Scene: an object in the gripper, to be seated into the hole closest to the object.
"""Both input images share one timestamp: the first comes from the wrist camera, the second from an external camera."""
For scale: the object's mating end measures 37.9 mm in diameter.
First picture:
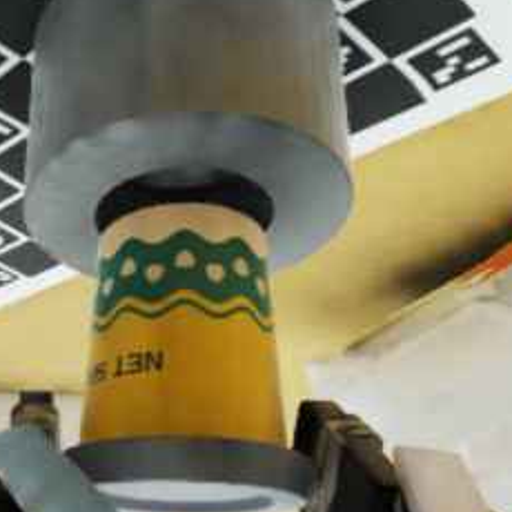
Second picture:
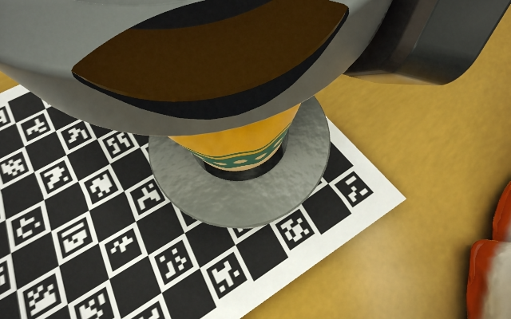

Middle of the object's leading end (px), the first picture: (180, 242)
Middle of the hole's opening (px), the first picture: (182, 219)
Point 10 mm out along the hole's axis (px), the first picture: (182, 259)
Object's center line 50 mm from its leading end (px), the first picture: (180, 469)
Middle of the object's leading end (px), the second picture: (236, 123)
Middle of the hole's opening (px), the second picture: (239, 132)
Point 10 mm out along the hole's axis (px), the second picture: (236, 119)
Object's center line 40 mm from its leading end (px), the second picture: (209, 21)
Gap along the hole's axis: 6.0 mm
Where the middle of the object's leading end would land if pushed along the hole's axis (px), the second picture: (238, 131)
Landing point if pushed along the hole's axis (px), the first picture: (180, 218)
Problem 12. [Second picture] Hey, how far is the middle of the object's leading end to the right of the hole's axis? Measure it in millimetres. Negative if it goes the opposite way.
-0.3
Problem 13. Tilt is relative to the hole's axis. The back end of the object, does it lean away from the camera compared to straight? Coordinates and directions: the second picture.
No
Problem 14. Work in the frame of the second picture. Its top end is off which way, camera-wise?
Toward the camera.
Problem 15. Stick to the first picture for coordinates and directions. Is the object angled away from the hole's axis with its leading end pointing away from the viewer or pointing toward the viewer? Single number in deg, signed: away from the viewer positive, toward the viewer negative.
-4
